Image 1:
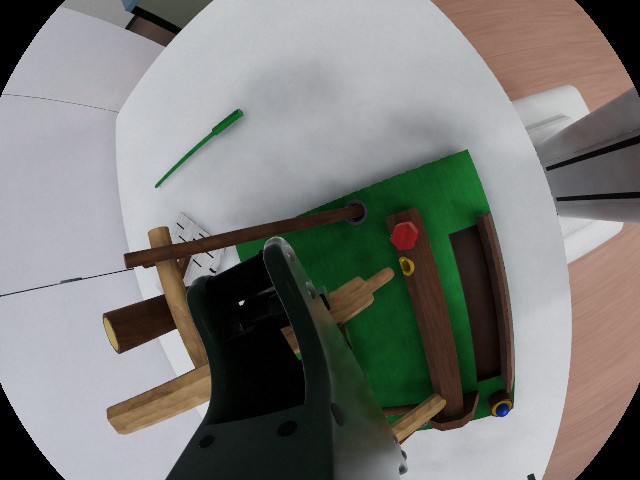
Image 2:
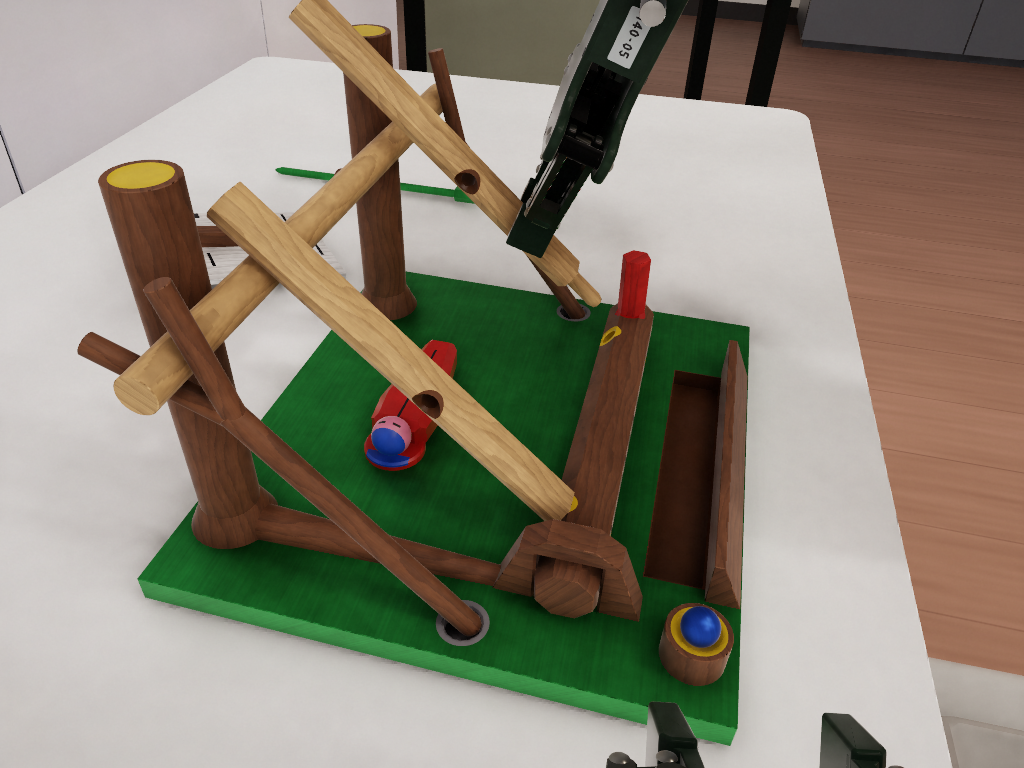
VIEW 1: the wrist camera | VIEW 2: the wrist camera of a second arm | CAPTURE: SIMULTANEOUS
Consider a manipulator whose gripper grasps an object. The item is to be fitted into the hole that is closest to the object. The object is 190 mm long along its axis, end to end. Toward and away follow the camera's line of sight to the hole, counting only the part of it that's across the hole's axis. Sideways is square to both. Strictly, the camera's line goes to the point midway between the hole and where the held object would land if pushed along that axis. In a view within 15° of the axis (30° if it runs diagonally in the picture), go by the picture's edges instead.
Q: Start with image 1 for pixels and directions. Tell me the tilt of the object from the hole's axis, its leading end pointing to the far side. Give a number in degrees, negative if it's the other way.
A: +1
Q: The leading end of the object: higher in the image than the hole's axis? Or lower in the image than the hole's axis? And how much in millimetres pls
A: 1.3 mm higher
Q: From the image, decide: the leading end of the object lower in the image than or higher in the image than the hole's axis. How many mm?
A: 1.3 mm higher
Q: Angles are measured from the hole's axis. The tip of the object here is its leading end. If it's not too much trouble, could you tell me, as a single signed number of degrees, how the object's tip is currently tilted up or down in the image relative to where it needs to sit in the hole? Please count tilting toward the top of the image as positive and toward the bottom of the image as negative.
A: +8°
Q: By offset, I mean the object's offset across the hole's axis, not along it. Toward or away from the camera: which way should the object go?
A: Away from the camera
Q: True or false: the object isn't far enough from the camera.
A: True
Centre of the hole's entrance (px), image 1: x=405, y=266
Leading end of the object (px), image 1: x=390, y=271
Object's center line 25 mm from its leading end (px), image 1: x=360, y=292
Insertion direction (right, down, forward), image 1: [0.89, -0.30, 0.34]
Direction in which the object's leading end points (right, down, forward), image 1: [0.82, -0.42, 0.39]
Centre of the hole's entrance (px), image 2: x=608, y=336
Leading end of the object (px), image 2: x=597, y=302
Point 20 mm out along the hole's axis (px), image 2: x=582, y=309
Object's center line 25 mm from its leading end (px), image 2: x=565, y=270
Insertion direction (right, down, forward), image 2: [0.69, 0.66, 0.29]
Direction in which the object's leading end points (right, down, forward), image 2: [0.68, 0.60, 0.42]
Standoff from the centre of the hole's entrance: 17.5 mm
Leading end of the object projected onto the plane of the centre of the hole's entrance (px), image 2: x=619, y=326
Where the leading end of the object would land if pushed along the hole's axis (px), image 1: x=410, y=261
